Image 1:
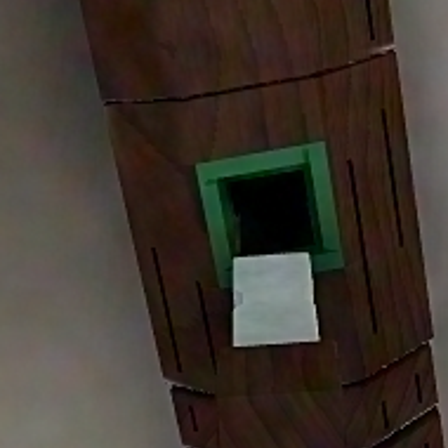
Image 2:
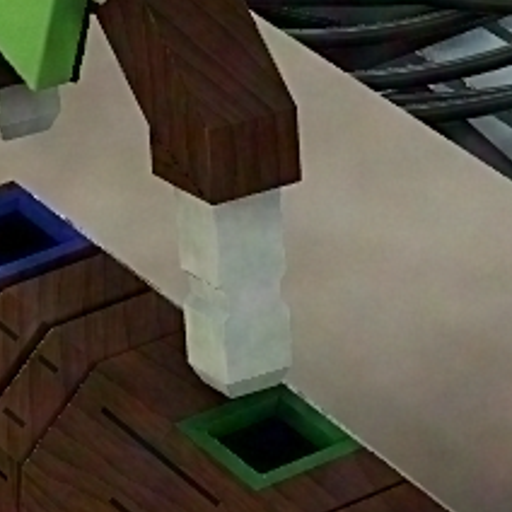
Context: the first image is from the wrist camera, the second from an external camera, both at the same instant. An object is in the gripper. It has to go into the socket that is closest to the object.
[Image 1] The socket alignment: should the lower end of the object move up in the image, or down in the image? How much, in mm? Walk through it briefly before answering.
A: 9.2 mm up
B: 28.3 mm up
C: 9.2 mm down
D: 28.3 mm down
Leading end at (272, 278), socket at (270, 216)
Gap along the axis ≈ 3.8 mm
Pushed straight in, it lands at (272, 271)
Its miss has a component of 54.9 px down in the image
Scale that way ≈ 5.96 px/mm
Offset = 54.9 / 5.96 = 9.2 mm
So: A

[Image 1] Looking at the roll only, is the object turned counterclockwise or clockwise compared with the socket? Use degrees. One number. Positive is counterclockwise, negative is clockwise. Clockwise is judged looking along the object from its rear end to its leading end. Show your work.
Across its leading end, its midline runs from (241, 280) to (303, 275)
Matched to the socket, that would run from (242, 282) to (303, 273)
So it's rolled about 6° clockwise
So: -6

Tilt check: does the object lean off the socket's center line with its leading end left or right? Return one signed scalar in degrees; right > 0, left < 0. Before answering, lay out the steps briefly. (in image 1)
Leading end at (272, 278)
30 mm back along its center line: (278, 381)
If it were straight, that would be at (277, 338)
The difference has a component of 1.7 px right
At about 7.18 px/mm, that's 1.7 / 7.18 = 0.2 mm
Its rear end leans asin(0.2 / 30) = 0° that way
So: 0

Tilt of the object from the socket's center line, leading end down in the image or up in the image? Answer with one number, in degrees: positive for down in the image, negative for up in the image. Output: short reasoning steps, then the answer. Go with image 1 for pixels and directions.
Leading end at (272, 278)
30 mm back along its center line: (278, 381)
If it were straight, that would be at (277, 338)
The difference has a component of 45.2 px down in the image
At about 6.75 px/mm, that's 45.2 / 6.75 = 6.7 mm
Its rear end leans asin(6.7 / 30) = 13° that way, so its leading end points up in the image
So: -13
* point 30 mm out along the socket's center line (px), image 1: (275, 266)
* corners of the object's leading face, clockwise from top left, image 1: (239, 252), (302, 248), (305, 302), (244, 307)
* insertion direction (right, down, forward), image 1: [-0.02, -0.35, 0.94]
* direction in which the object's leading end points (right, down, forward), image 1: [-0.02, -0.55, 0.83]
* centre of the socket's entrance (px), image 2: (269, 435)
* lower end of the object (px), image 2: (241, 383)
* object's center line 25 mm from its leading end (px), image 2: (230, 233)
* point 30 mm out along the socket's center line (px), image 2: (278, 271)
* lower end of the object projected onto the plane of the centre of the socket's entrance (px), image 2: (240, 404)
